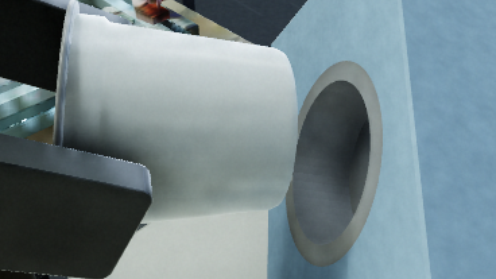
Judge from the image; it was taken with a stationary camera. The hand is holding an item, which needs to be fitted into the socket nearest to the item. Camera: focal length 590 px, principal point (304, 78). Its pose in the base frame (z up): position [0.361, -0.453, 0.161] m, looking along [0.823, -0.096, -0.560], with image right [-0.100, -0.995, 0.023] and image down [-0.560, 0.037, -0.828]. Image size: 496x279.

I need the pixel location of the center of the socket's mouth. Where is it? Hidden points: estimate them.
(327, 160)
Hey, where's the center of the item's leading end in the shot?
(276, 128)
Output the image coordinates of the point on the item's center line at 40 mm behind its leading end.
(88, 122)
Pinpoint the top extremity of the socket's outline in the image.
(339, 79)
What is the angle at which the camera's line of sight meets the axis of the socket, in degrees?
64 deg
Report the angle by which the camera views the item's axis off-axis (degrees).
75 deg
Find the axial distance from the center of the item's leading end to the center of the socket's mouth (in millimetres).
15.7 mm
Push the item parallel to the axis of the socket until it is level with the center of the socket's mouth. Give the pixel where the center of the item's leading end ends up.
(337, 138)
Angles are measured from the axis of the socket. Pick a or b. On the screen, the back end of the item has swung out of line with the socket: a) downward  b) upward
a
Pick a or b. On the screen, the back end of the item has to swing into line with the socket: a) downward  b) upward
b
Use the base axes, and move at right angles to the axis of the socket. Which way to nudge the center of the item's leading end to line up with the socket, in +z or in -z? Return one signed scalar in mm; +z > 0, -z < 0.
-6.0
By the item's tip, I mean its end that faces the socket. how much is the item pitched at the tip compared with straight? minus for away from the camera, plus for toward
+6°
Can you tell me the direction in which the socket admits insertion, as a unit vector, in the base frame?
[0.12, -0.93, -0.36]
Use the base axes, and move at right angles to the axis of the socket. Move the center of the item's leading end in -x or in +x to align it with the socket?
-x
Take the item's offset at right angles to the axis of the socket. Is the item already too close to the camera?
Yes
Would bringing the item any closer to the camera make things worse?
Yes
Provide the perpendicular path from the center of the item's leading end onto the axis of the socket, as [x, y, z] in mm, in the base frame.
[-0.7, 2.2, -6.0]
